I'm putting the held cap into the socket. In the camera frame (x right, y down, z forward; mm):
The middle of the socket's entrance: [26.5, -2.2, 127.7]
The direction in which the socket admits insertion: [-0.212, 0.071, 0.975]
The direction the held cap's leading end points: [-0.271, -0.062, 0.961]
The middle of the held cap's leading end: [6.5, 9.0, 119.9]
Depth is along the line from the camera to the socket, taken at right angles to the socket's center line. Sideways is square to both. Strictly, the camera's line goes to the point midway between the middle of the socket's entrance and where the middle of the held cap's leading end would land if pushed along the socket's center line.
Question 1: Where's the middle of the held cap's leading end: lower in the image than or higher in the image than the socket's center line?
lower
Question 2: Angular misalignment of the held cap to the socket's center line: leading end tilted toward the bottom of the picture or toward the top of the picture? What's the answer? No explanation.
up
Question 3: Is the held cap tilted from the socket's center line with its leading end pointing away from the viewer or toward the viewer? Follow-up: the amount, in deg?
toward, 3 degrees
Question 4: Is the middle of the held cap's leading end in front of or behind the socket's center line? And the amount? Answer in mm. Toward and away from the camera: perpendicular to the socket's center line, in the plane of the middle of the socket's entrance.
in front, 22.4 mm
